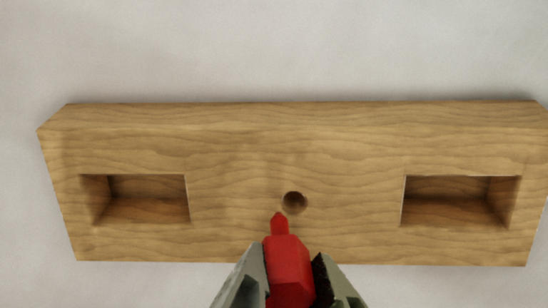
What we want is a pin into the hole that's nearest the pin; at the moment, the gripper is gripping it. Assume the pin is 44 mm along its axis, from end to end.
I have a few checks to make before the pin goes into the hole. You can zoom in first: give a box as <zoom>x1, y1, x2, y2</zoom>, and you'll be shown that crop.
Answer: <zoom>220, 190, 320, 290</zoom>
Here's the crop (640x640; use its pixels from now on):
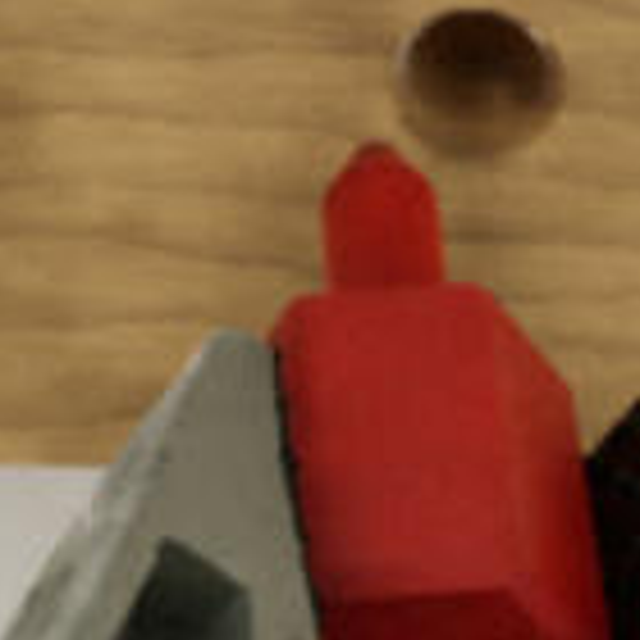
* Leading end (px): (375, 160)
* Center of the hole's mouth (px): (475, 84)
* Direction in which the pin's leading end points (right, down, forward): [-0.04, -0.47, 0.88]
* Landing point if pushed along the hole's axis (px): (378, 122)
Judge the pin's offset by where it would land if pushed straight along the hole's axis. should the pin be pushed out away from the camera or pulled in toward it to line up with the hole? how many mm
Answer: pulled in toward the camera, 3.2 mm
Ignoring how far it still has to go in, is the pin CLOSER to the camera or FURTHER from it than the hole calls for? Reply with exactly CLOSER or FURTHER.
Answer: FURTHER
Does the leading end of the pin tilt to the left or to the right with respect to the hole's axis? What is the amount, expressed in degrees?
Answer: 5 degrees left
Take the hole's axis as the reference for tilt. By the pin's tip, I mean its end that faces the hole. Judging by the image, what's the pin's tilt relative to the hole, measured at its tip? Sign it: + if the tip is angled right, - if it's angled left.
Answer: -5°
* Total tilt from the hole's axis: 5 degrees
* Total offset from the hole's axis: 6.6 mm
